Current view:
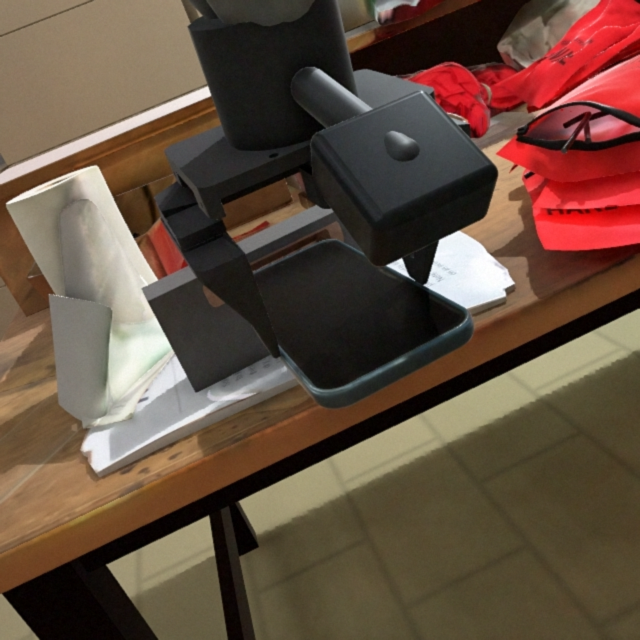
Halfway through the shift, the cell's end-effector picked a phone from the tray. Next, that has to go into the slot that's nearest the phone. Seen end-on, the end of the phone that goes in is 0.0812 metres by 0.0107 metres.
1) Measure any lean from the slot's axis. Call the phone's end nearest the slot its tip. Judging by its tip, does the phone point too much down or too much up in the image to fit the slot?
up
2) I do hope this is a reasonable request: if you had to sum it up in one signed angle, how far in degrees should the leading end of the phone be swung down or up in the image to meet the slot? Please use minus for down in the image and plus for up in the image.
-2°
